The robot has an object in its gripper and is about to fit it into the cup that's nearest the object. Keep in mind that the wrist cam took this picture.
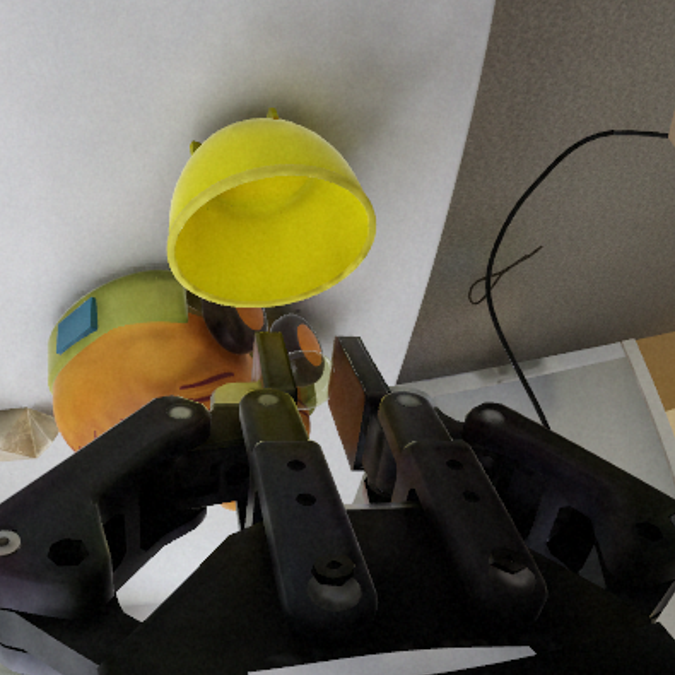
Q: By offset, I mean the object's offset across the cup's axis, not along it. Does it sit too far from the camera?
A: Yes.
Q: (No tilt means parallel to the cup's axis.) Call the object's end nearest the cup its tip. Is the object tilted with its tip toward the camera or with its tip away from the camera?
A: It's tilted 27° with its tip away from the camera.
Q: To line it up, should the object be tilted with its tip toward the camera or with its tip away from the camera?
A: Tilt it 27° with its tip toward the camera.
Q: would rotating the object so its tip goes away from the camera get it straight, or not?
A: no
